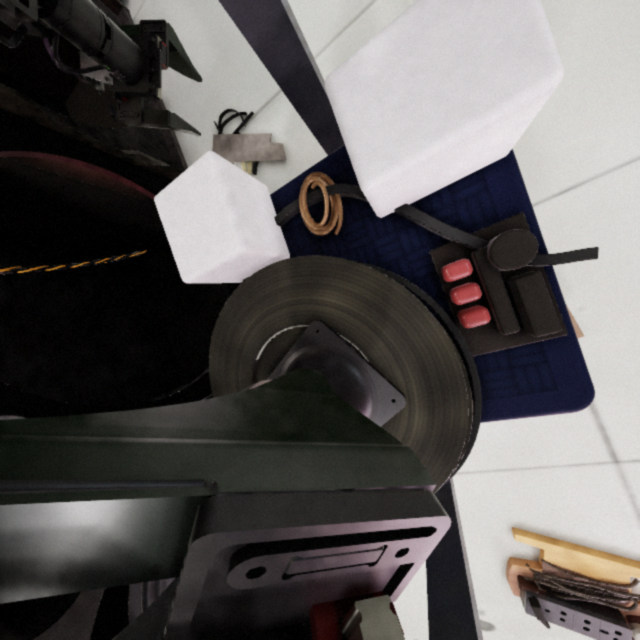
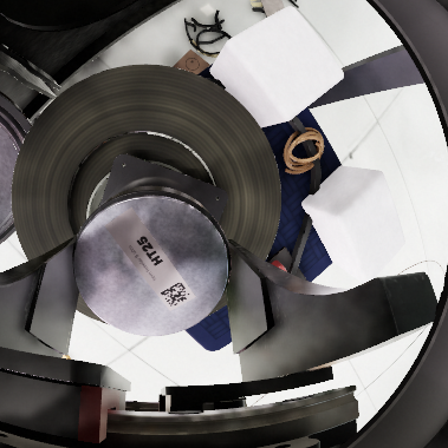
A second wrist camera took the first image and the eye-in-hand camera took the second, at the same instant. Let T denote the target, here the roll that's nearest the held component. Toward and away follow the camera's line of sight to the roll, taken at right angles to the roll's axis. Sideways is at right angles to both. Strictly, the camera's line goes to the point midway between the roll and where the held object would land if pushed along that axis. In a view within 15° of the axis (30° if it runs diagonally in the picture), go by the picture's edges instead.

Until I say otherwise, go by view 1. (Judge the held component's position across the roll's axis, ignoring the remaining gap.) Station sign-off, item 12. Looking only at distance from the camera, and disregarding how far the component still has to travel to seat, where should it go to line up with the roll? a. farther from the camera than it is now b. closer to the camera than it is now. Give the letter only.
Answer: a
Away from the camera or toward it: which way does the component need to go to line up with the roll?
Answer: away
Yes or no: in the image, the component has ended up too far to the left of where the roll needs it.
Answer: No
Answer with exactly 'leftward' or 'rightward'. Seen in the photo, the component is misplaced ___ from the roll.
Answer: rightward
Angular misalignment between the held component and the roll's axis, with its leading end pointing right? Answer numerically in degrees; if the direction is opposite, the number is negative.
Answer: -1.3
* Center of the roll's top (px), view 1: (310, 395)
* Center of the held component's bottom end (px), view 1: (326, 393)
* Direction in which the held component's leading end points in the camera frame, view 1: [0.36, -0.17, 0.92]
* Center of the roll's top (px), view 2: (142, 209)
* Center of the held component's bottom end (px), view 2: (154, 225)
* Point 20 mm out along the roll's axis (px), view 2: (140, 215)
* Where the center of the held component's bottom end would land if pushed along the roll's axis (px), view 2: (154, 225)
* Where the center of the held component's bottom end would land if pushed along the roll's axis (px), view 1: (326, 392)
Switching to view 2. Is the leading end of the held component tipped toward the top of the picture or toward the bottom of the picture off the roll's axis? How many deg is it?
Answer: 1.2 degrees up
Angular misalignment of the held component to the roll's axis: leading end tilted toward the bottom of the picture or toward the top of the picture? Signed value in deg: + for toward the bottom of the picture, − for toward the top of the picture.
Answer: -1.2
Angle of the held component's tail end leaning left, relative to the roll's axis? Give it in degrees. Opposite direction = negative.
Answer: 0.4
